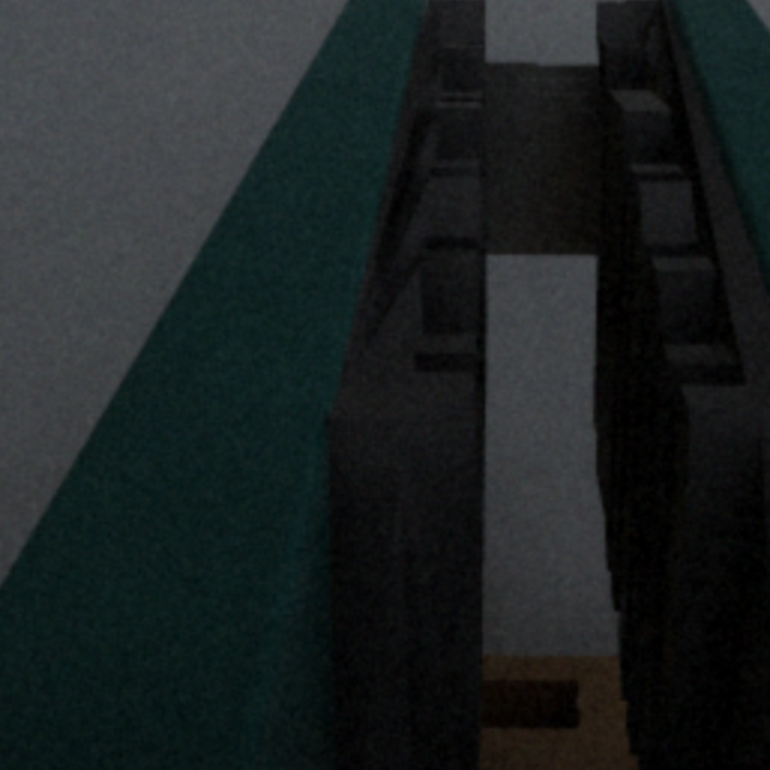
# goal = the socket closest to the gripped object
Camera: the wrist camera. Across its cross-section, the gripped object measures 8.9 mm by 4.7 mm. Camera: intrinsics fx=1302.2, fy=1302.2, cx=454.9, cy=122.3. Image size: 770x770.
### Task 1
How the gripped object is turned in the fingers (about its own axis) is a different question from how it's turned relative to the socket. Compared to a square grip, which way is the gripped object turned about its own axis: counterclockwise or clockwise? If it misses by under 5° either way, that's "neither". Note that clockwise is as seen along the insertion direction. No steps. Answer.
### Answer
neither
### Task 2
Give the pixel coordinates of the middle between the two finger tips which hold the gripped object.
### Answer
(542, 166)
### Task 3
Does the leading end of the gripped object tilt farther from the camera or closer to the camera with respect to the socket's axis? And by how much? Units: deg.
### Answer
Farther, 16°
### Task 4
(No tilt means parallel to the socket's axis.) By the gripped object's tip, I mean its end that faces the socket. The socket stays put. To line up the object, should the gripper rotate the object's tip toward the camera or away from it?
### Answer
Rotate the tip 16° toward the camera.
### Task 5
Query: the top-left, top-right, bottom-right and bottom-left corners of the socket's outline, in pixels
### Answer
(440, 680), (577, 680), (581, 728), (435, 728)
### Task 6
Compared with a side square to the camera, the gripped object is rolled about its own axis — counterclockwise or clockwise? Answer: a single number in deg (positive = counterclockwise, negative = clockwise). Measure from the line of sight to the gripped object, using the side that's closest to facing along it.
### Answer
1
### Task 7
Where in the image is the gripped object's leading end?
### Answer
(535, 237)
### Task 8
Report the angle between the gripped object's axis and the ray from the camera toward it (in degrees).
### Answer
60°
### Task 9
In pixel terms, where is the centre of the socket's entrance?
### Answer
(508, 703)
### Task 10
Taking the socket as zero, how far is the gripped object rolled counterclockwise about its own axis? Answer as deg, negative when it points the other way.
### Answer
-1
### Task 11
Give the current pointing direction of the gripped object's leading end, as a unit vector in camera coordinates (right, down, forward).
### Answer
[0.02, 0.91, 0.42]
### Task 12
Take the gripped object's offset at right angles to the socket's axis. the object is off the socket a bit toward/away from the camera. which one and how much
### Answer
away, 2 mm
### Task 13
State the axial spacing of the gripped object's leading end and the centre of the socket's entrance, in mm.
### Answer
33 mm
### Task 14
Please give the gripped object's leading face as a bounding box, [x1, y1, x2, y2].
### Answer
[467, 219, 603, 255]
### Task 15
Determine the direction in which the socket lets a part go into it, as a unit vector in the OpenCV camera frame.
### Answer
[0.02, 0.99, 0.15]
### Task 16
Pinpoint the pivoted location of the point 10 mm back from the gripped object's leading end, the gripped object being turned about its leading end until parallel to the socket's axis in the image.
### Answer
(532, 89)
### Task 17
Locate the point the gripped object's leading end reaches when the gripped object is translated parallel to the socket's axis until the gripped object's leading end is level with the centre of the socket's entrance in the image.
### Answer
(542, 686)
